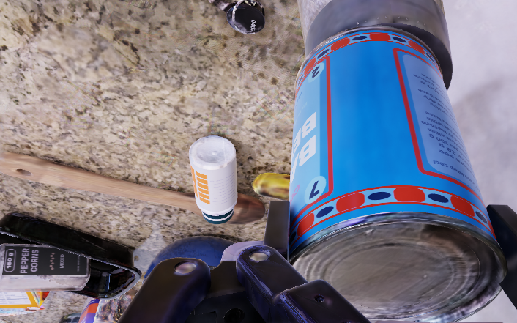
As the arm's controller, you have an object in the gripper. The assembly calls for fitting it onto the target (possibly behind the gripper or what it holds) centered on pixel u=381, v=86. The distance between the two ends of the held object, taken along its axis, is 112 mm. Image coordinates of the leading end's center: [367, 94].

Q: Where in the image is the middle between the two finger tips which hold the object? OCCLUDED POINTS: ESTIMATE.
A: [382, 215]
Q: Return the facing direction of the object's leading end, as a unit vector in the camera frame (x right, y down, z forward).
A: [0.02, -0.73, 0.68]
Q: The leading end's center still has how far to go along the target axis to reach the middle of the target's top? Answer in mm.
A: 5.0 mm
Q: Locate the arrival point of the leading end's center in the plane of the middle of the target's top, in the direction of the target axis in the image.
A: [366, 87]
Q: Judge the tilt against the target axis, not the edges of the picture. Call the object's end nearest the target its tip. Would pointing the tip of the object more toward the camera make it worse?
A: No
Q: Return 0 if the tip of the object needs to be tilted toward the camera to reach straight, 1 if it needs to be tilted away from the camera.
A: 0
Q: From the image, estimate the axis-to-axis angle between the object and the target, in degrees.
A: 6°
